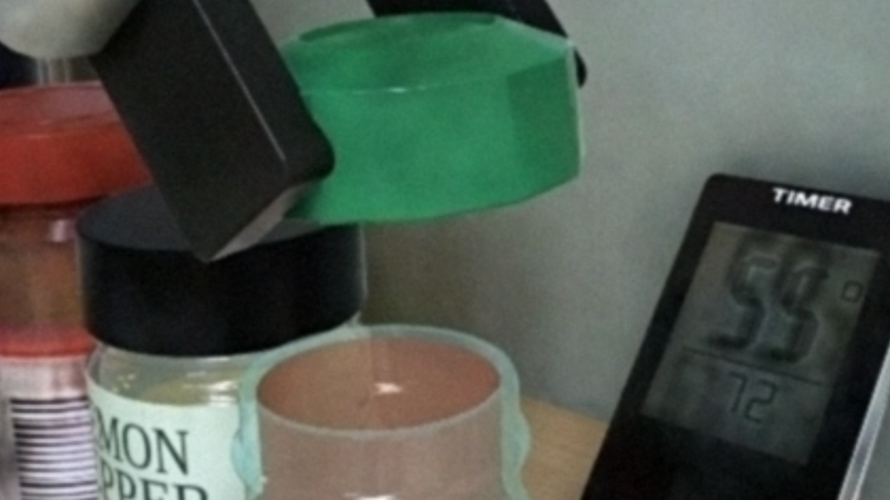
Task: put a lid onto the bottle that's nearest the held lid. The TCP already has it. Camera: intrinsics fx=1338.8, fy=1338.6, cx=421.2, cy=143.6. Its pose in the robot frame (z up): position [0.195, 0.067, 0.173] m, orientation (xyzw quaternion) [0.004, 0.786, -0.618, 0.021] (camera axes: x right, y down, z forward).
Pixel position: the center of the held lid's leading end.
(411, 175)
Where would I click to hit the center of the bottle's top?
(378, 375)
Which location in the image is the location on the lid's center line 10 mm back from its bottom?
(403, 92)
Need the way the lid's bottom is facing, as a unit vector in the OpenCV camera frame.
[0.09, 0.97, 0.21]
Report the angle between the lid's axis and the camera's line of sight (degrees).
76
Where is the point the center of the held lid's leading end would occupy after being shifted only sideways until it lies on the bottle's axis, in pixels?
(368, 170)
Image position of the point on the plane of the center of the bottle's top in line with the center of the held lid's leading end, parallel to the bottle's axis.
(419, 383)
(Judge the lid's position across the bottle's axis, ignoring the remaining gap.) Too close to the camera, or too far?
Too close.
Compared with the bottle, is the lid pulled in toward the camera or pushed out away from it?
Pulled in
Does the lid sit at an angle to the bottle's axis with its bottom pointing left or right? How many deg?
3 deg right
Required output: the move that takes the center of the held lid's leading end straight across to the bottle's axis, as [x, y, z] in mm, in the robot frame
[5.3, -2.8, 0.0]
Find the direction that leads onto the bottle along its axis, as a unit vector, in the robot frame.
[0.00, 0.00, -1.00]
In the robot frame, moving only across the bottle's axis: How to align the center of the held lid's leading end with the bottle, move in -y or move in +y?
-y
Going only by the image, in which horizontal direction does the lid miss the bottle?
Rightward
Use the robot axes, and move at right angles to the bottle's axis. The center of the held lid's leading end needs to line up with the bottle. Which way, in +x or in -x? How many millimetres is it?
5.3 mm +x
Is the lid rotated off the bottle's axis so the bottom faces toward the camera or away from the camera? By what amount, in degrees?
1 deg toward
